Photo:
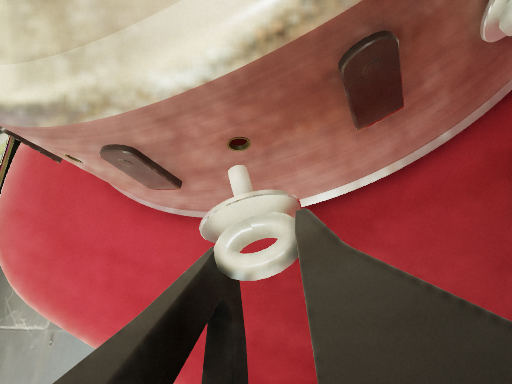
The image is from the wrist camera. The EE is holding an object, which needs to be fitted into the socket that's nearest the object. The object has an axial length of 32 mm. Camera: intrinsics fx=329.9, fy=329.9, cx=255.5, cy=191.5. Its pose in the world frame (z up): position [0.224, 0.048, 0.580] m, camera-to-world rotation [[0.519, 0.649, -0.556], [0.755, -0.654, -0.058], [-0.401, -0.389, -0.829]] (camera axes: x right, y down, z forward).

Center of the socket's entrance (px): (239, 144)
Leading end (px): (237, 170)
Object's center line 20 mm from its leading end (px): (255, 233)
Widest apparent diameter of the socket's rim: 19 px
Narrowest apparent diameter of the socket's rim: 11 px
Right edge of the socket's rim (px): (248, 144)
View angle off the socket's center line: 55°
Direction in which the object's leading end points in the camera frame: [-0.26, -0.84, 0.48]
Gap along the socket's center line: 14 mm
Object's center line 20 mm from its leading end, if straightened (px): (240, 237)
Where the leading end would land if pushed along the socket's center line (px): (235, 129)
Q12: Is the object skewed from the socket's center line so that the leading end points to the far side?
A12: Yes
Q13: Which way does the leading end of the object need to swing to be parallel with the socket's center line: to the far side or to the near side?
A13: Near side
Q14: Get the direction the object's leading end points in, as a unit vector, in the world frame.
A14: [-0.95, 0.33, 0.03]
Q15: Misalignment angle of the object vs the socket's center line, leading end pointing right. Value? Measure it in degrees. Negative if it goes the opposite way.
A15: -11
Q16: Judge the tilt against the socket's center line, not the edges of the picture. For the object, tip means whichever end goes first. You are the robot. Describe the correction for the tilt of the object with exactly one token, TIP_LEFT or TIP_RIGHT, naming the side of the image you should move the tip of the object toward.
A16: TIP_RIGHT
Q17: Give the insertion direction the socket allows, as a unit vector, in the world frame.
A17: [-0.86, 0.51, 0.00]
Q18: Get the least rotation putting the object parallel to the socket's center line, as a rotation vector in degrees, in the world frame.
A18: [-1, -1, -11]
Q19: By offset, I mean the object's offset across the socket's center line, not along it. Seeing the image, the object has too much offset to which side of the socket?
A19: The left
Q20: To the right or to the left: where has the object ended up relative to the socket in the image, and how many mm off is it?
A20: To the left, 1 mm
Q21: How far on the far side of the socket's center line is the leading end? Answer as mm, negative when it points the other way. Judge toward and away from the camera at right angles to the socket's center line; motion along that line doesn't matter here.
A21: -8
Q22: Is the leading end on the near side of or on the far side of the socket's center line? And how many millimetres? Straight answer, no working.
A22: Near side, 8 mm
